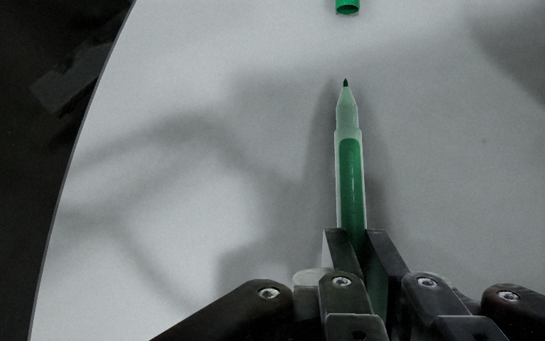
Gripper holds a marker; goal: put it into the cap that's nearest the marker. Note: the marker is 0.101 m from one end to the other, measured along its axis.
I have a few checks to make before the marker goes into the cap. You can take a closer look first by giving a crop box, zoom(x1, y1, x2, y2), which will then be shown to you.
zoom(260, 0, 440, 180)
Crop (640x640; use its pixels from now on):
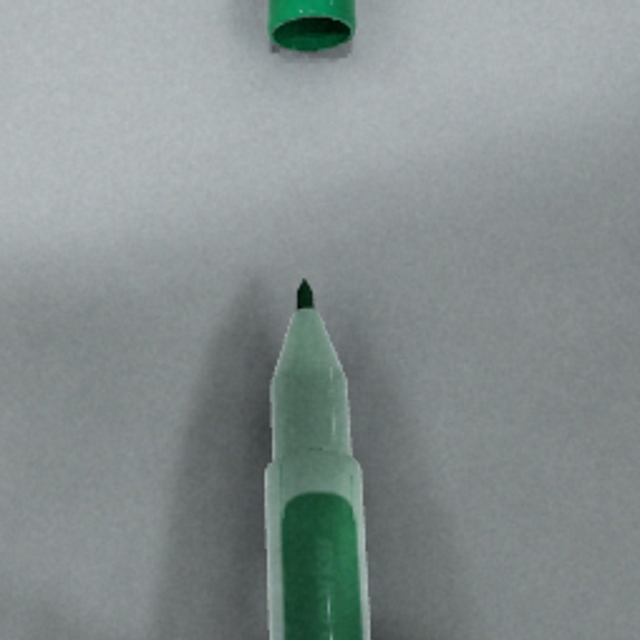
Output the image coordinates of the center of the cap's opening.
(311, 33)
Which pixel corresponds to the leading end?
(304, 277)
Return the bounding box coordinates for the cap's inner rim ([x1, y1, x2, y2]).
[273, 17, 350, 50]
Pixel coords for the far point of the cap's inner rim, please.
(311, 50)
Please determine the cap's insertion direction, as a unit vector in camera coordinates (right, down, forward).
[0.01, -0.99, 0.10]
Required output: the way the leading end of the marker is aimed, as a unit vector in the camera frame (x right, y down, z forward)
[0.02, -0.91, 0.41]
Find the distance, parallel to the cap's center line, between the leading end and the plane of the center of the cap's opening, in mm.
30 mm
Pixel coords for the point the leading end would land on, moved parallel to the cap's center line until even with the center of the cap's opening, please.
(303, 24)
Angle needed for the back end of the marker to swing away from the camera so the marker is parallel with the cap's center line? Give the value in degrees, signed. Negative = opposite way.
17.9
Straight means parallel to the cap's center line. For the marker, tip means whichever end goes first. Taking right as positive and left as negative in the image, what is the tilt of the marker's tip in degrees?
-2.0°
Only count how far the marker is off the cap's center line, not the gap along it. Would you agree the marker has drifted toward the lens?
Yes
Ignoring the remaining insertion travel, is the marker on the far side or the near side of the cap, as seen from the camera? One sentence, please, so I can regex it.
It is on the near side.
